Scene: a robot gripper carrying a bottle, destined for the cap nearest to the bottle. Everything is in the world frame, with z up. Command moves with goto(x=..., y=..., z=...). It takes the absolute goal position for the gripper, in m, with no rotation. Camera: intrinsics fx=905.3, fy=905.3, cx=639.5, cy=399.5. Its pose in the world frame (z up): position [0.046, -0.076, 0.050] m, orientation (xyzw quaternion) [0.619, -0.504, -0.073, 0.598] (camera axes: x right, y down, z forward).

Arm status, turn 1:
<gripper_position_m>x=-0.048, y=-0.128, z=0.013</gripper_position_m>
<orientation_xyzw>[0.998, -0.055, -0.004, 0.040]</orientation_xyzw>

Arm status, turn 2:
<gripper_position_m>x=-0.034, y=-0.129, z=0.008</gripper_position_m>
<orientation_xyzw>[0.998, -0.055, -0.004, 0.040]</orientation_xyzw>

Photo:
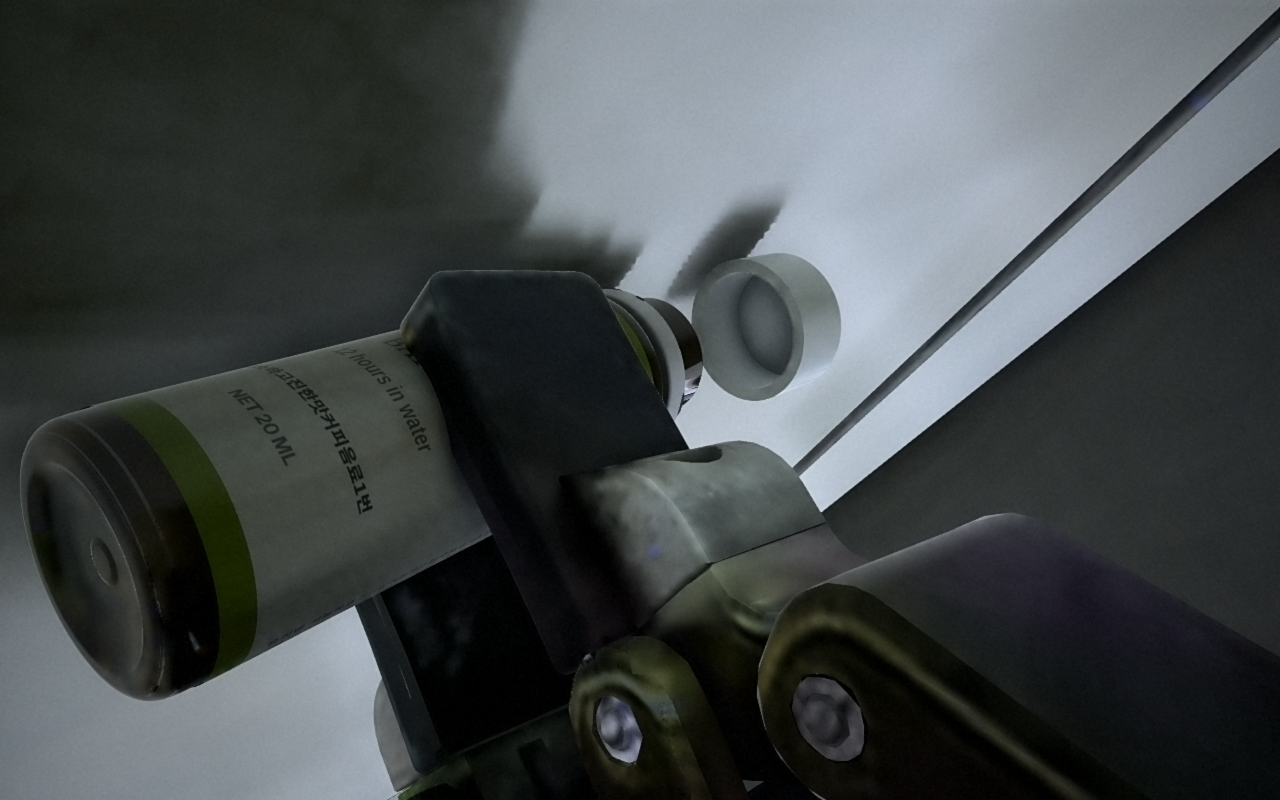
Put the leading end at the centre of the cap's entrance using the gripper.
goto(x=-0.031, y=-0.145, z=0.009)
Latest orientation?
[0.998, -0.055, -0.004, 0.040]
